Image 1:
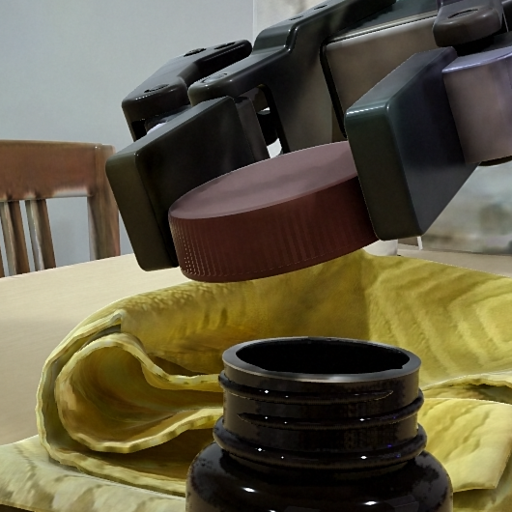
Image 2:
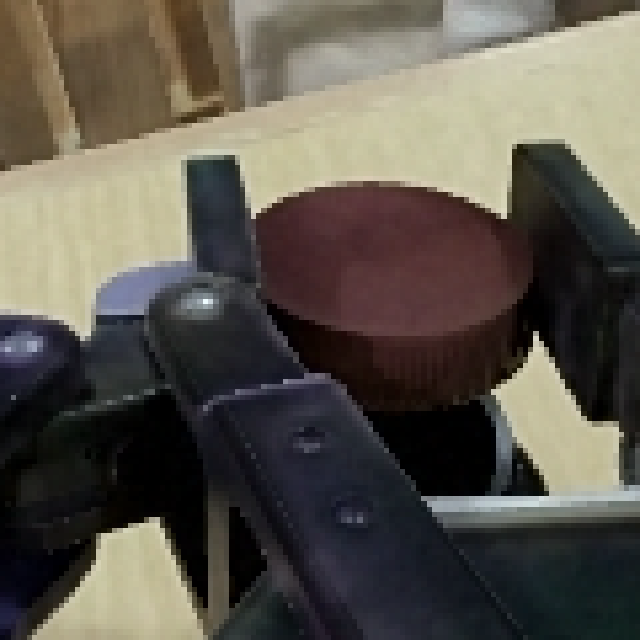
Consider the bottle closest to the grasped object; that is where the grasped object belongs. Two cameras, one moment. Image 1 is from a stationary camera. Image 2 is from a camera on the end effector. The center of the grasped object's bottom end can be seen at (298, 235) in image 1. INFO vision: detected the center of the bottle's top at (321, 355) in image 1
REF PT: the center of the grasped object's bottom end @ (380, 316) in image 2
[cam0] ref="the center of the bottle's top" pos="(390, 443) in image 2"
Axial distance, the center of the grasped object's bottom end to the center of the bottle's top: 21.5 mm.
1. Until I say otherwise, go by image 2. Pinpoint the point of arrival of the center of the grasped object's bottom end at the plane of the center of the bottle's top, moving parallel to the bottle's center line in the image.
(395, 406)
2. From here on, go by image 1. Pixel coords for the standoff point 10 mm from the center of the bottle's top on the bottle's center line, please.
(322, 299)
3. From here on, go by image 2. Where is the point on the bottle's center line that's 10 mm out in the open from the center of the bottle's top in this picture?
(383, 403)
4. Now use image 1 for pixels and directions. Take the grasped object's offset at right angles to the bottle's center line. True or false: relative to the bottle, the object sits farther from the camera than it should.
False
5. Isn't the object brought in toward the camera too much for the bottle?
Yes
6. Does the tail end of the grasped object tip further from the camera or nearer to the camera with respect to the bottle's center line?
nearer
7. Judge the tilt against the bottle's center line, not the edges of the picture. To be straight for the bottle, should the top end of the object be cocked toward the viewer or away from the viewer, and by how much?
Away from the viewer, 9°
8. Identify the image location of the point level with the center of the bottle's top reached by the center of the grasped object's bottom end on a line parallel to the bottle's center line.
(295, 360)
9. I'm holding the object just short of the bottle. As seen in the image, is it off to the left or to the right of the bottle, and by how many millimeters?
To the left, 4 mm
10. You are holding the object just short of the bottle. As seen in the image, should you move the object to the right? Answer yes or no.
Yes
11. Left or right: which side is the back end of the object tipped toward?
Left
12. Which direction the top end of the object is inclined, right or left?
It is inclined to the left.
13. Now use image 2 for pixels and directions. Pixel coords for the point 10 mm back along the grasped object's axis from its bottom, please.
(383, 254)
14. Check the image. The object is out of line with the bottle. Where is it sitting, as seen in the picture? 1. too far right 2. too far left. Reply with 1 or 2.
1
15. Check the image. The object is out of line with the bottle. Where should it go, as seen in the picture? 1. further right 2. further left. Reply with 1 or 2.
2
